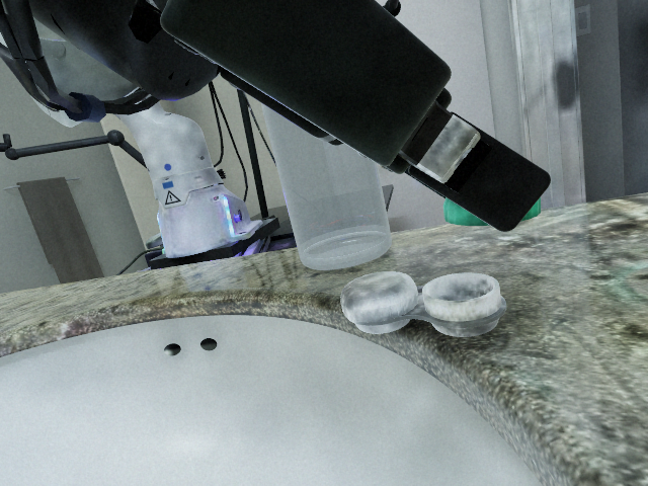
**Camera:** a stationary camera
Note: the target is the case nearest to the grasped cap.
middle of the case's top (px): (459, 286)
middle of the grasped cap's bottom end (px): (490, 215)
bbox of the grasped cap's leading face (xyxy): [444, 206, 541, 226]
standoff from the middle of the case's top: 22.8 mm
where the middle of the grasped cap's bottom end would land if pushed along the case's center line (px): (497, 273)
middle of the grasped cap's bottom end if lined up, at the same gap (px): (450, 227)

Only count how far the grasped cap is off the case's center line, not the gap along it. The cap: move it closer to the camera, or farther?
Closer

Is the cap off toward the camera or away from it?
away

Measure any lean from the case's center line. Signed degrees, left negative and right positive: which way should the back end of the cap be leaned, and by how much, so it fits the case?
-3°

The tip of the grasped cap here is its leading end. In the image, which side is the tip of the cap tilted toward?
Left
